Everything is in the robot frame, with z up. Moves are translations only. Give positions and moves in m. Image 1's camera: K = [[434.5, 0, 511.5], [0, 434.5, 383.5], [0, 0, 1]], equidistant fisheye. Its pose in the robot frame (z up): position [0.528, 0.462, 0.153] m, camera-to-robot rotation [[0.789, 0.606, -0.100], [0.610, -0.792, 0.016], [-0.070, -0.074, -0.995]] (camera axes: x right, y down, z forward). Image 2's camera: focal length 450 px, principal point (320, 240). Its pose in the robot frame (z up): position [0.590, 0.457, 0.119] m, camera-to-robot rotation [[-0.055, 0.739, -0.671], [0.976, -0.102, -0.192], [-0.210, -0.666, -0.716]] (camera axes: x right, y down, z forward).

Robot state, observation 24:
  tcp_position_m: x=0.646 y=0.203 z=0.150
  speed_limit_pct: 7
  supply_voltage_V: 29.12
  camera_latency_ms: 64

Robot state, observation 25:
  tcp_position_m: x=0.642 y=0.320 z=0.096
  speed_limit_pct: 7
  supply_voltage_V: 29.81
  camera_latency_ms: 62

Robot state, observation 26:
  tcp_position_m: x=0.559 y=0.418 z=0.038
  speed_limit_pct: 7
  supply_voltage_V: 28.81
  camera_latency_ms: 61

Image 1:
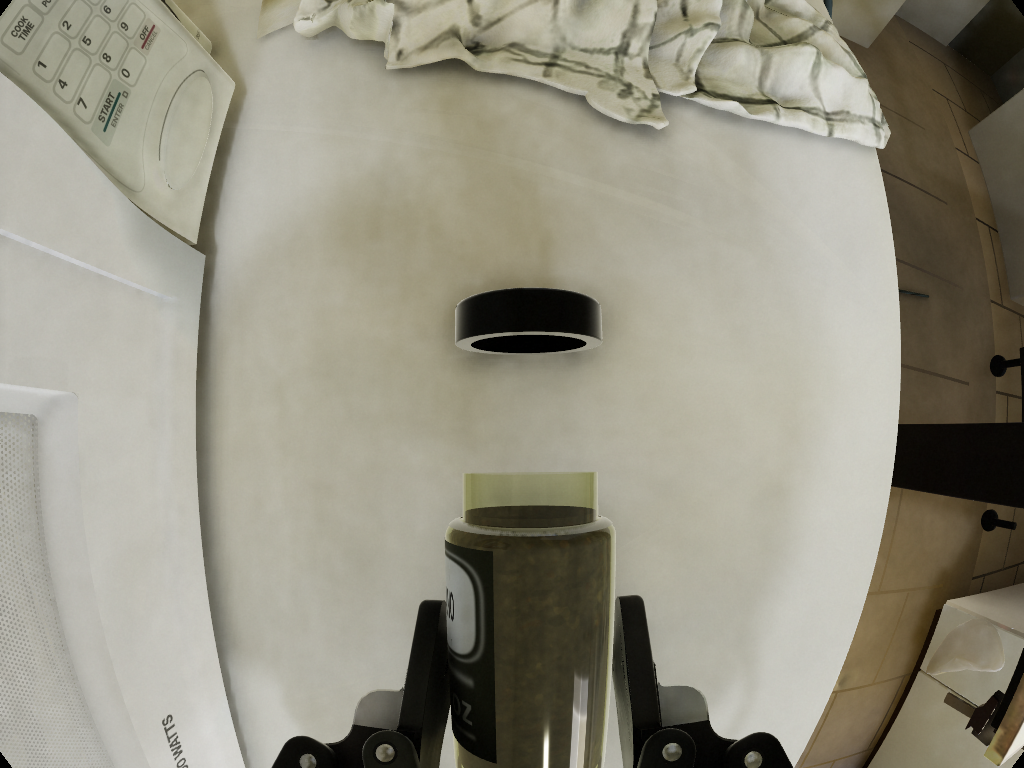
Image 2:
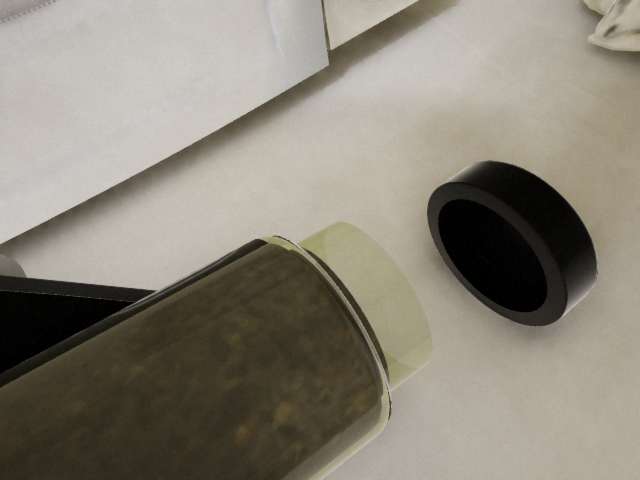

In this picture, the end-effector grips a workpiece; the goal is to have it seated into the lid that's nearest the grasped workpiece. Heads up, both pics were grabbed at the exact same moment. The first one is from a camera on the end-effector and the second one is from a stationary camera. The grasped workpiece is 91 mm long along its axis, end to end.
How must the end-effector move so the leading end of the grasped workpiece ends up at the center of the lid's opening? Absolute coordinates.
x=0.536 y=0.446 z=0.019

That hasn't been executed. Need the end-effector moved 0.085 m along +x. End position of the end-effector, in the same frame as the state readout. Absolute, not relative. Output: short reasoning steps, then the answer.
Now at x=0.559 y=0.418 z=0.038
Move by x=0.085 y=0.000 z=0.000
x: 0.559 + 0.085 = 0.644
y: 0.418 + 0.000 = 0.418
z: 0.038 + 0.000 = 0.038
Final answer: x=0.644 y=0.418 z=0.038
